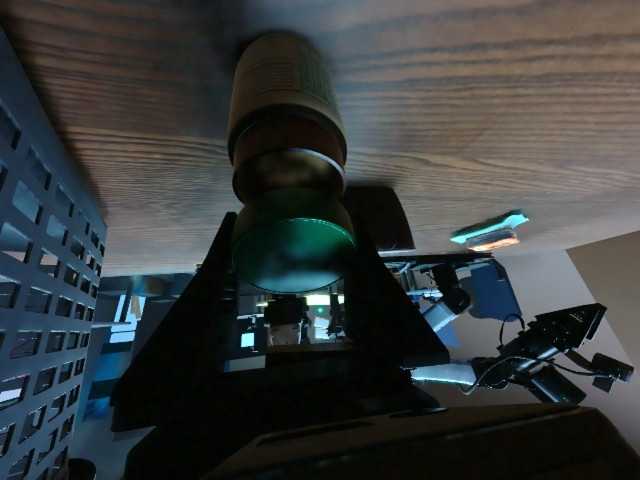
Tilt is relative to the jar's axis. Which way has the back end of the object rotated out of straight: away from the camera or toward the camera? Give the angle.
Toward the camera, 20°
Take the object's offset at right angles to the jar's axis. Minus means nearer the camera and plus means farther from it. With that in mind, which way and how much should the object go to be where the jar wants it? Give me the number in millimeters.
-18.6 mm
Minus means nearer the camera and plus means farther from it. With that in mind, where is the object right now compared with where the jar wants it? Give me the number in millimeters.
+18.6 mm
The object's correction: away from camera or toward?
Toward the camera.
